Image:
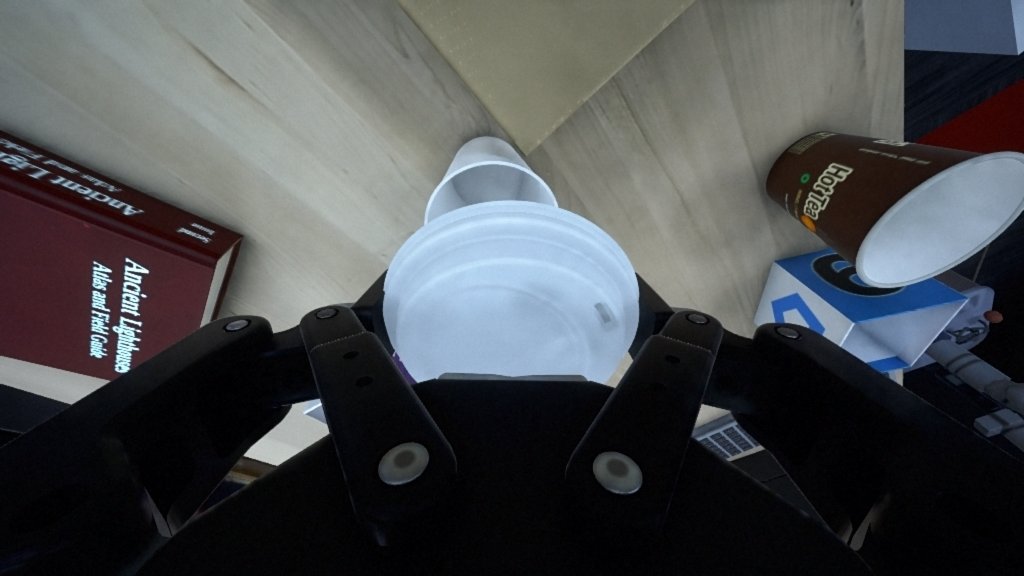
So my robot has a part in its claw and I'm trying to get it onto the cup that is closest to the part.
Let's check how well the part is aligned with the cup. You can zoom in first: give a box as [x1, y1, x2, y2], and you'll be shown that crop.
[320, 0, 760, 440]
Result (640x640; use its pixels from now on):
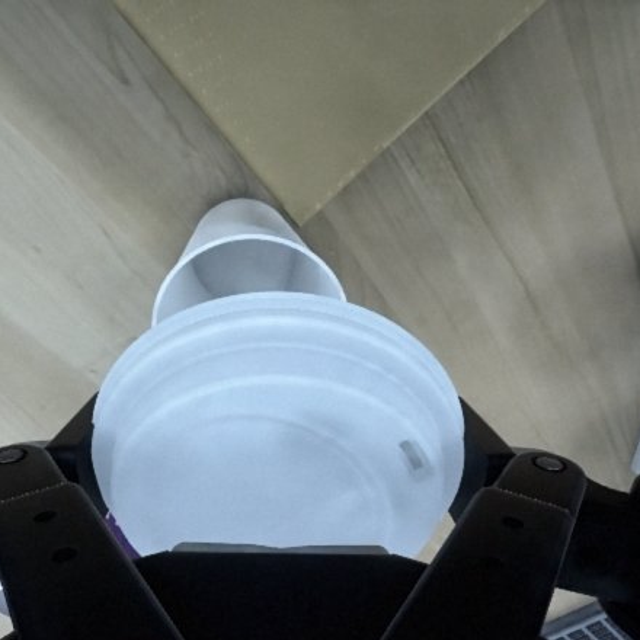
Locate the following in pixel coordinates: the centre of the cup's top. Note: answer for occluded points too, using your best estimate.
(252, 334)
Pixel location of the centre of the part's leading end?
(277, 464)
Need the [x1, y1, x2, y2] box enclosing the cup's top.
[151, 234, 349, 411]
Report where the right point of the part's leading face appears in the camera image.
(462, 454)
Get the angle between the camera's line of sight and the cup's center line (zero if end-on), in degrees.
28 degrees
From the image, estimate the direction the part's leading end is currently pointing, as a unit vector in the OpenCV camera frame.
[0.01, -0.61, 0.79]
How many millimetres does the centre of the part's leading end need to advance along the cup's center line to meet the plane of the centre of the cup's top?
88.3 mm
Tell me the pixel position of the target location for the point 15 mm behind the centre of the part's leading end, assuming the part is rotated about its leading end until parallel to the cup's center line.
(284, 514)
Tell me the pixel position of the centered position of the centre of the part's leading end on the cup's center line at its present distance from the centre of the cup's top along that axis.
(270, 504)
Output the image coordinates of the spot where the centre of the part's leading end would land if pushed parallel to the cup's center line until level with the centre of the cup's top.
(256, 301)
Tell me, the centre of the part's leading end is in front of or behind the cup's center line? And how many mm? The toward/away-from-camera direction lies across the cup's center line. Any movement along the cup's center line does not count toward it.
in front, 13.3 mm
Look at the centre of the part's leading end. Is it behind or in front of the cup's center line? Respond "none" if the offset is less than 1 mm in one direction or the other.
in front
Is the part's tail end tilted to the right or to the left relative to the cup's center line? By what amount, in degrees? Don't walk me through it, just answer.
left, 6 degrees
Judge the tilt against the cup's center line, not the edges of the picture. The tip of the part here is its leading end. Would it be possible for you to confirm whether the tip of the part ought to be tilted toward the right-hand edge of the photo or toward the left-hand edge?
It ought to be tilted toward the left-hand edge.
